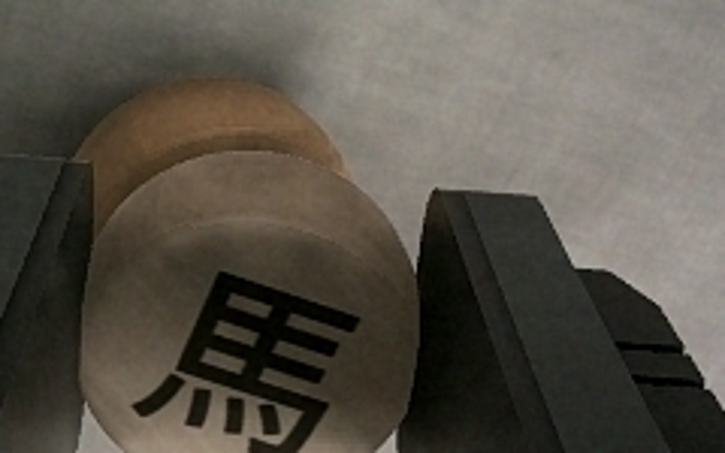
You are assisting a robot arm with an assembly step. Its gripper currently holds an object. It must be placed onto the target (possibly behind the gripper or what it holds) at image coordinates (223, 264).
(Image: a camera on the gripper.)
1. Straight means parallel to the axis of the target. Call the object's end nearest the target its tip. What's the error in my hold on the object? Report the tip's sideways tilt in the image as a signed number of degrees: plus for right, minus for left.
13°
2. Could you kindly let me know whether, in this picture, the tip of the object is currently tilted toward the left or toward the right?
The tip is tilted toward the right.
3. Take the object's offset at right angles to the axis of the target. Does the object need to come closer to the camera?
No.
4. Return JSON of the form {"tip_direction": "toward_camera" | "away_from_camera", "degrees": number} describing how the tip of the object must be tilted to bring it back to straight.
{"tip_direction": "toward_camera", "degrees": 7}
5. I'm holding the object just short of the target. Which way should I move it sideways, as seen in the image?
Left.
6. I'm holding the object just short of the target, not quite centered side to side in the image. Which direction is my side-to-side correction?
Leftward.
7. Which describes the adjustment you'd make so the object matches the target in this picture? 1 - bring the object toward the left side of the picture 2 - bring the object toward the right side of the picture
1
